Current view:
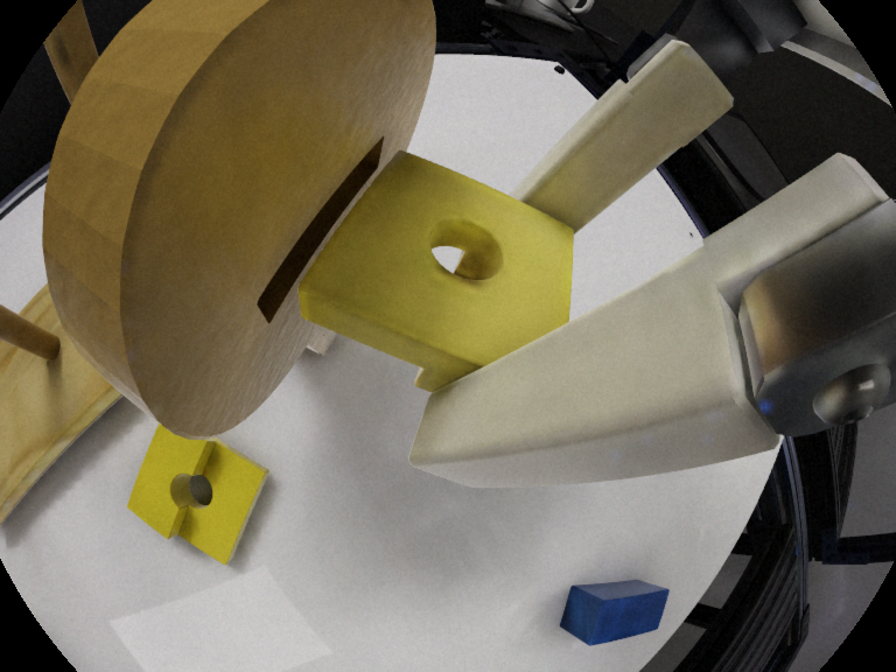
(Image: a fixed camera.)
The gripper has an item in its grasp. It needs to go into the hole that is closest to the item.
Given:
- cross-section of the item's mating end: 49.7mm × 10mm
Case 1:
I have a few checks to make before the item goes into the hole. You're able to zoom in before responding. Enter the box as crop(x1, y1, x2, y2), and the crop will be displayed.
crop(230, 0, 690, 460)
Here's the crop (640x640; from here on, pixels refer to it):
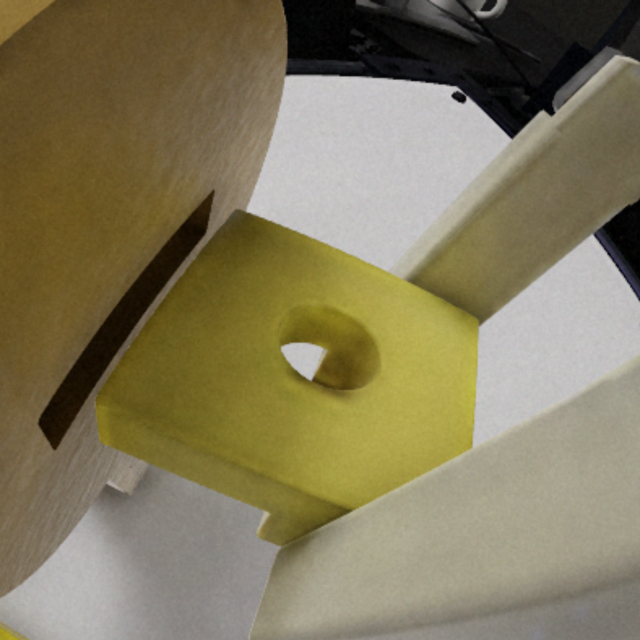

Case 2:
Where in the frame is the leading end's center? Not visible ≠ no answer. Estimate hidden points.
(173, 303)

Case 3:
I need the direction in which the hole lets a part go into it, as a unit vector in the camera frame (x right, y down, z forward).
[-0.89, -0.44, -0.14]

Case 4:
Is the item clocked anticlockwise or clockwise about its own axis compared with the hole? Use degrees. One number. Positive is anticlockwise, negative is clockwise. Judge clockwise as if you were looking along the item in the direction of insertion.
-9

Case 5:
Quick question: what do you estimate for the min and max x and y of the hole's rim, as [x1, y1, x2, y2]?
[36, 187, 215, 452]

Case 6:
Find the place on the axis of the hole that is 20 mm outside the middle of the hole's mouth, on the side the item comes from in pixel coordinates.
(245, 355)

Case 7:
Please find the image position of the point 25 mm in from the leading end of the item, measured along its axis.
(318, 362)

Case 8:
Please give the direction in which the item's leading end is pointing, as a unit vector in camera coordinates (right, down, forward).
[-0.92, -0.38, -0.13]

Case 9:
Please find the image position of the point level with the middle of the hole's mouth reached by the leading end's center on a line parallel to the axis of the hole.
(142, 289)

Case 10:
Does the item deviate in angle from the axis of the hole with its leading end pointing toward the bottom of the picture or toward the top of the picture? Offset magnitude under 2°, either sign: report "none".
down

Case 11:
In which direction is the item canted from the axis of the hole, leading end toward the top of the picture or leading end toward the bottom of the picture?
down

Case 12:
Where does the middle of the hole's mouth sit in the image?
(135, 303)
